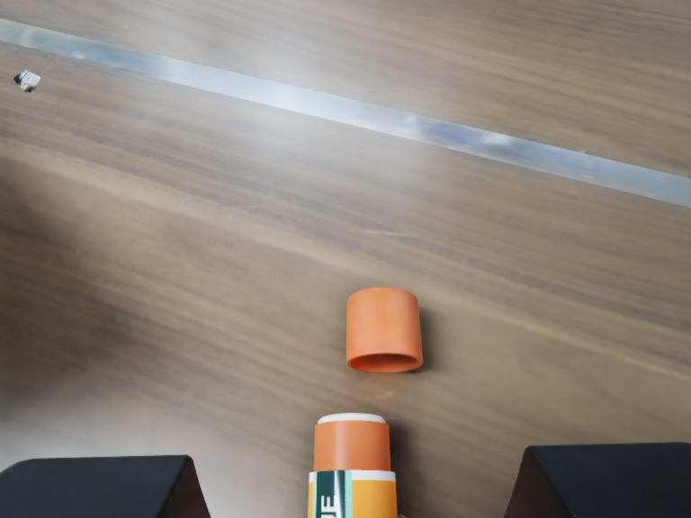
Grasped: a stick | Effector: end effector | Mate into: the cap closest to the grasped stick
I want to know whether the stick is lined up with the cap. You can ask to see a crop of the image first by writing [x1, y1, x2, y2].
[220, 248, 490, 518]
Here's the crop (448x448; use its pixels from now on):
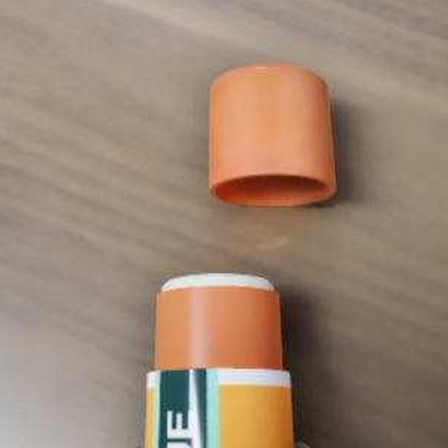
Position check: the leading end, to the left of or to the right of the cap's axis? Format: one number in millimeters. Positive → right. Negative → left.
-11.7
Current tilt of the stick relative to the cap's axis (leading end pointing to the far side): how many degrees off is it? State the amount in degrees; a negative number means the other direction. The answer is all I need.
+0.8
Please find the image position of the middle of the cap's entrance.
(272, 192)
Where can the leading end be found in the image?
(217, 283)
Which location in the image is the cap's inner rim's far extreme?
(270, 206)
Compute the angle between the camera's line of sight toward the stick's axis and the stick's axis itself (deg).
80.4
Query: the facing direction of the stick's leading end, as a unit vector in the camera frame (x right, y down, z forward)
[0.00, -0.87, 0.49]
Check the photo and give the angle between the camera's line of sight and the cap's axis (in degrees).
74.8
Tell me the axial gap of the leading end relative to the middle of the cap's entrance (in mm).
18.8
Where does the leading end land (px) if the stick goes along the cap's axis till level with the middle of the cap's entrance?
(217, 192)
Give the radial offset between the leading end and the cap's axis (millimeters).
11.7
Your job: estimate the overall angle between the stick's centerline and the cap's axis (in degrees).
1.0
